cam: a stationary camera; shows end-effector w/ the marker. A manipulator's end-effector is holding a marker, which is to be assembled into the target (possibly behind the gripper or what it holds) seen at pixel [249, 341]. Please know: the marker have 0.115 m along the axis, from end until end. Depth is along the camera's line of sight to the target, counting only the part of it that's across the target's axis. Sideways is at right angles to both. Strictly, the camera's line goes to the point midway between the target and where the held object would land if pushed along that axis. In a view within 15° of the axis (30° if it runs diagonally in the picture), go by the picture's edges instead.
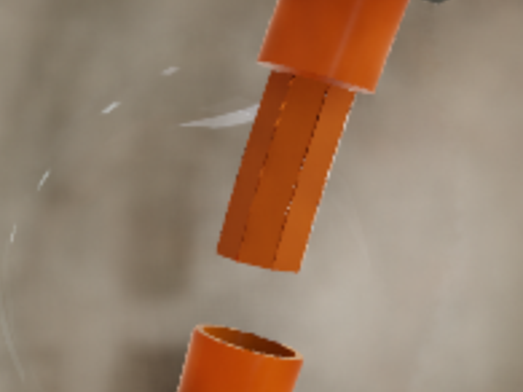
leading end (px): (258, 260)
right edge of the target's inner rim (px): (296, 355)
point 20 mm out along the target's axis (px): (294, 210)
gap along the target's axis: 12 mm
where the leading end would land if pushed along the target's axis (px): (233, 338)
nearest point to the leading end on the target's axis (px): (274, 264)
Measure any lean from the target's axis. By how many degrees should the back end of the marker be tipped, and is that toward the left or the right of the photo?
4°, toward the right.
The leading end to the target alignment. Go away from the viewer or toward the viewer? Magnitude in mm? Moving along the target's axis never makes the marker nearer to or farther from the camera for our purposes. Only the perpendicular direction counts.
Hard to tell from this view: probably between 8 mm toward and 3 mm away. A closer look or another angle would help.
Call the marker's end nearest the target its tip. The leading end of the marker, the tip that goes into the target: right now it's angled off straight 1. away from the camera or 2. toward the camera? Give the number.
1
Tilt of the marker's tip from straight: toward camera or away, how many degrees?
Away, 3°
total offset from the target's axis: 3 mm
